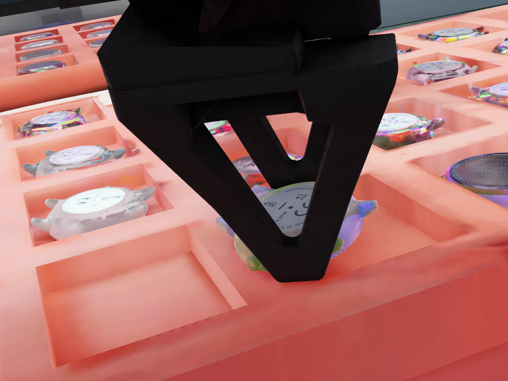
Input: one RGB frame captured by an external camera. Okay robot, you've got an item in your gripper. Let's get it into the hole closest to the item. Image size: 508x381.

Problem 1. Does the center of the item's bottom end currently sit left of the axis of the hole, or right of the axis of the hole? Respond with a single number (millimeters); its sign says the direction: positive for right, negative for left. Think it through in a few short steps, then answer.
Leading end at (300, 235), hole at (342, 220)
Gap along the axis ≈ 4.8 mm
Pushed straight in, it lands at (301, 248)
Its miss has a component of 43.7 px left
Scale that way ≈ 2.93 px/mm
Offset = 43.7 / 2.93 = 14.9 mm
Answer: -14.9
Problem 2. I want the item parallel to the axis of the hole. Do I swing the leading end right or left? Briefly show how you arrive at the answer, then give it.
Leading end at (300, 235)
10 mm back along its center line: (292, 210)
If it were straight, that would be at (296, 207)
The difference has a component of 4.3 px left
At about 3.1 px/mm, that's 4.3 / 3.1 = 1.4 mm
Its upper end leans asin(1.4 / 10) = 8° that way, so its leading end points right
Answer: left
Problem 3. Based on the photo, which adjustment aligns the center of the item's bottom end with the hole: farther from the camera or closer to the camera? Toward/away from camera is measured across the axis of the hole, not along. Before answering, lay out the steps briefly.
Leading end at (300, 235), hole at (342, 220)
Gap along the axis ≈ 4.8 mm
Pushed straight in, it lands at (301, 248)
Its miss has a component of 23.4 px closer to the camera
Scale that way ≈ 1.28 px/mm
Offset = 23.4 / 1.28 = 18.3 mm
Answer: farther
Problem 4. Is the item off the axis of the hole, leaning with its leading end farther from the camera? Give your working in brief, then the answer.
If it were straight, the item would be seen about 64° from end-on
It's seen about 58° from end-on
Its upper end leans 64 - 58 = 6° closer to the camera, so its leading end points farther from the camera
Answer: yes
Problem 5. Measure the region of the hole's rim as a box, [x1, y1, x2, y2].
[233, 173, 472, 285]
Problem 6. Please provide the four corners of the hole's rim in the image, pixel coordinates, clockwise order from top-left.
(233, 210), (367, 173), (472, 232), (308, 285)
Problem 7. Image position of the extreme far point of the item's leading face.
(297, 203)
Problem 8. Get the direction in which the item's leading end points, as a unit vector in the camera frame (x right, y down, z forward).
[0.28, 0.85, 0.45]
